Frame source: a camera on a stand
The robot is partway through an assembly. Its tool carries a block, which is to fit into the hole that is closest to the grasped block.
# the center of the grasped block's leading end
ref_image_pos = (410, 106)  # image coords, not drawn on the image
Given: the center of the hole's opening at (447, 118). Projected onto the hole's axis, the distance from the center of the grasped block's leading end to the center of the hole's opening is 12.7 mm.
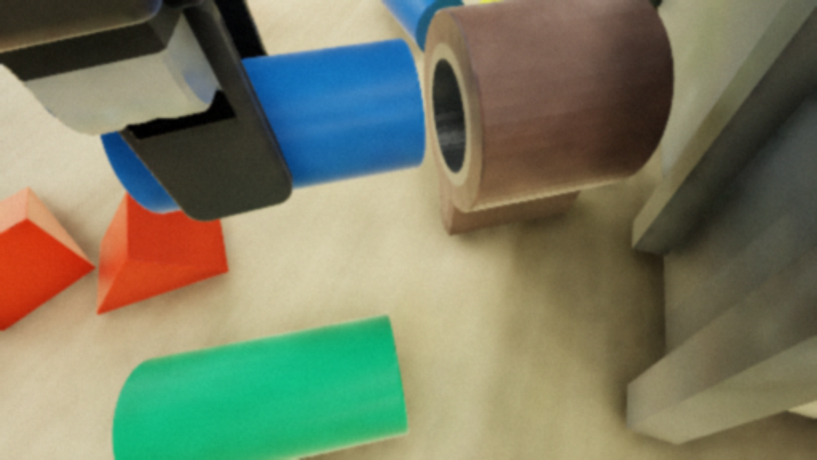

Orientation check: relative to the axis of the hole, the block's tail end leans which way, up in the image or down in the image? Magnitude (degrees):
Up, 0.2°

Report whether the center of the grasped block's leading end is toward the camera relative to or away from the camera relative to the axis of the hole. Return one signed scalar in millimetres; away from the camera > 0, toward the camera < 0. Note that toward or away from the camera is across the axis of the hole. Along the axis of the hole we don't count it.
-15

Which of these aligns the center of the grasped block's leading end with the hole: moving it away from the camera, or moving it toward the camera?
Away

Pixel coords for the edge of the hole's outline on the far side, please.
(434, 119)

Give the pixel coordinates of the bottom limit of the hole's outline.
(454, 173)

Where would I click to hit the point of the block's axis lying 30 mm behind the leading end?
(283, 125)

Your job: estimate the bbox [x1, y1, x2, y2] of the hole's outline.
[432, 58, 465, 173]

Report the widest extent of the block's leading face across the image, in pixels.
131 px

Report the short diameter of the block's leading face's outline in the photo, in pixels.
23 px

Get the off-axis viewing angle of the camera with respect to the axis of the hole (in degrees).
74.5°

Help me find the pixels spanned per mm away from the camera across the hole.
1.0

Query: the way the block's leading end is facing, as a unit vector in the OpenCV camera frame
[0.97, -0.19, 0.13]

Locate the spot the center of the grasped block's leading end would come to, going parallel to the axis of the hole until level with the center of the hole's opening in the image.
(461, 98)
